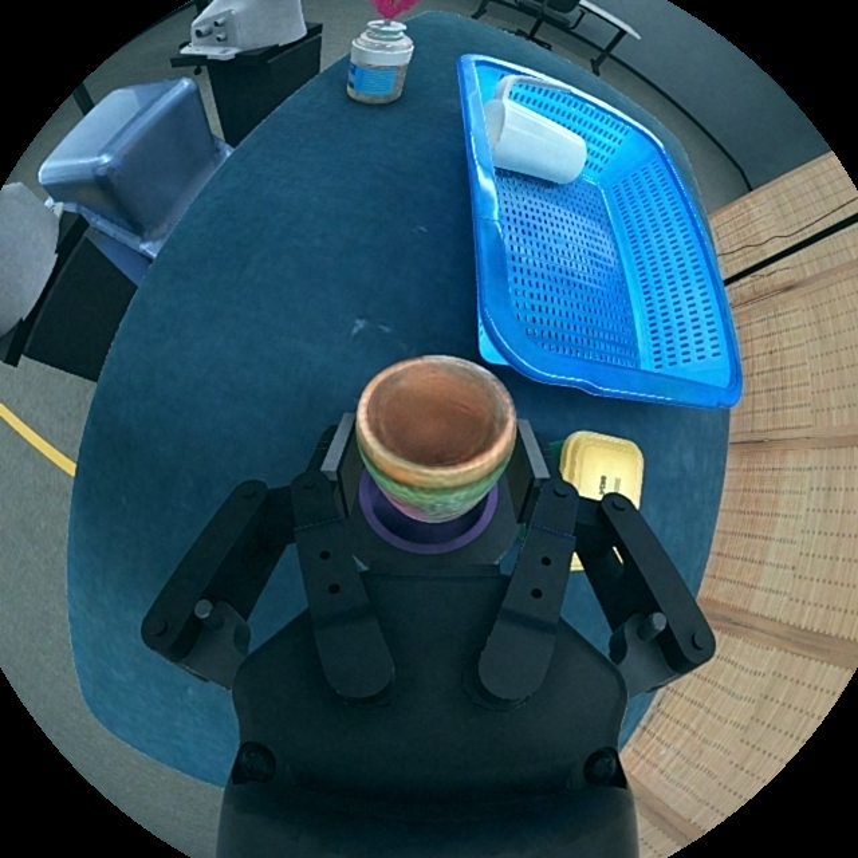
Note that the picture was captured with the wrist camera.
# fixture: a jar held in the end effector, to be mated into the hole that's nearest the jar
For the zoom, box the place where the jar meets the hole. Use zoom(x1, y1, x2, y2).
zoom(320, 340, 560, 580)
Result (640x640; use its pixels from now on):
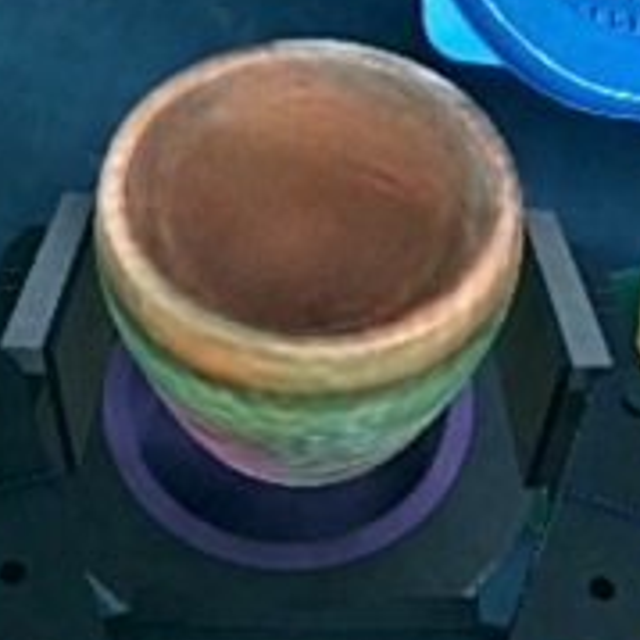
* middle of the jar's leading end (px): (302, 372)
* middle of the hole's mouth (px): (288, 388)
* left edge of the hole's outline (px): (128, 378)
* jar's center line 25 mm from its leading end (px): (306, 292)
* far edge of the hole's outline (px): (296, 255)
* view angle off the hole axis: 27°
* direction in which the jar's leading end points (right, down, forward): [-0.01, 0.62, 0.78]
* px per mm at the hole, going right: 5.4
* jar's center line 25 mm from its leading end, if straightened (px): (307, 297)
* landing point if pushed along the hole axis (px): (301, 390)
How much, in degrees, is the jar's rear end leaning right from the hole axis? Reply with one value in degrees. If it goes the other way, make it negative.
-1
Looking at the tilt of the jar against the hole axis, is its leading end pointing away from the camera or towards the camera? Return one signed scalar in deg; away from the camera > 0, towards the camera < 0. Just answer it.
-2
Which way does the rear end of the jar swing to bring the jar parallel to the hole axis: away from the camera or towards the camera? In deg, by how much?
2° towards
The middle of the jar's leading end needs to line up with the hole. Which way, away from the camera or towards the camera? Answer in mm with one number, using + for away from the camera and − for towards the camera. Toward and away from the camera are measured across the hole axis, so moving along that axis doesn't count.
0.3
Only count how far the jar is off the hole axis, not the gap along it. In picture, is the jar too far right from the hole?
Yes
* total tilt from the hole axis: 2°
